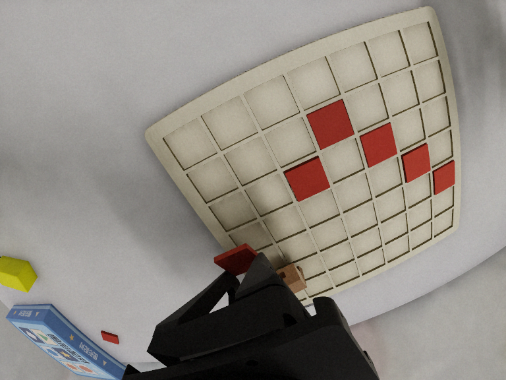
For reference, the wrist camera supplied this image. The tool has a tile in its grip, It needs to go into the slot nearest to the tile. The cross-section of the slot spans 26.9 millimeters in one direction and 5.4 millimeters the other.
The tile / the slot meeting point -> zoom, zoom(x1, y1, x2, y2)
zoom(210, 220, 310, 320)
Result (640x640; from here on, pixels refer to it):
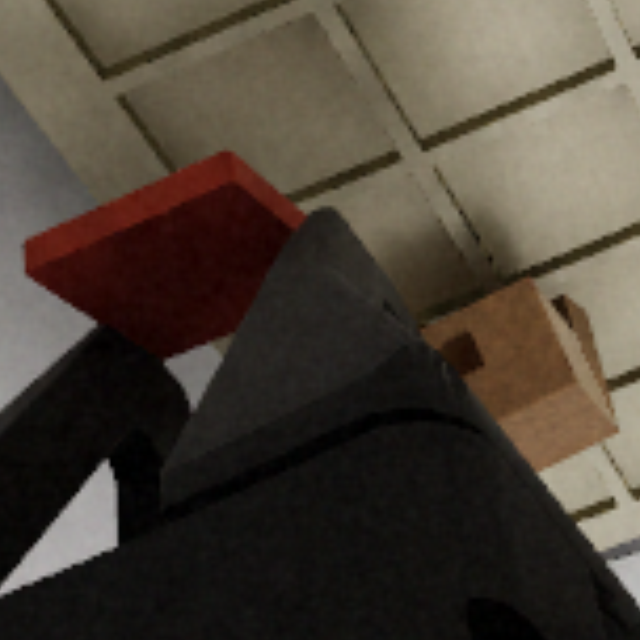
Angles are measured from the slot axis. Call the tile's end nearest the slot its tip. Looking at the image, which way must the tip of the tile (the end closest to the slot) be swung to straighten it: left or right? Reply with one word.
left
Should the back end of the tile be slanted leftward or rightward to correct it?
It should be slanted rightward.
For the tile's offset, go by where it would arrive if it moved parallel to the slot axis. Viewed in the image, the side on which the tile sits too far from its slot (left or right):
Left
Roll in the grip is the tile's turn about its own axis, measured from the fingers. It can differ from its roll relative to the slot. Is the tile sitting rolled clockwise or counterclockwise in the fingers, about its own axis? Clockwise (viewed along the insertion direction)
Clockwise
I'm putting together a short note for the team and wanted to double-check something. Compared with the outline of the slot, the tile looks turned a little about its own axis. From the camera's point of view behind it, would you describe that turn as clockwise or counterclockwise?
Clockwise
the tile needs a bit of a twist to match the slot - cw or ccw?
ccw
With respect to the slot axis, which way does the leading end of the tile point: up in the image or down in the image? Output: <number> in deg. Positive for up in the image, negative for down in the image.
-4.0
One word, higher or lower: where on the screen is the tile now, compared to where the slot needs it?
higher
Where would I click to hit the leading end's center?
(252, 309)
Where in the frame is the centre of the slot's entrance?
(381, 394)
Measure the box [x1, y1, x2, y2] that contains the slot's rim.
[279, 329, 485, 456]
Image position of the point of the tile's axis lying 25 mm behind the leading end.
(127, 215)
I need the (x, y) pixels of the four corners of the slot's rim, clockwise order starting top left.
(279, 419), (469, 329), (485, 366), (292, 456)
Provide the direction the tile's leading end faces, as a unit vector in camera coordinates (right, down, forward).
[0.50, 0.59, 0.63]
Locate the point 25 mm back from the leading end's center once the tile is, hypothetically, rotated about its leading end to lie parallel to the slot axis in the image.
(152, 226)
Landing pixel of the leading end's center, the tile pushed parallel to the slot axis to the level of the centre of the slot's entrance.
(342, 381)
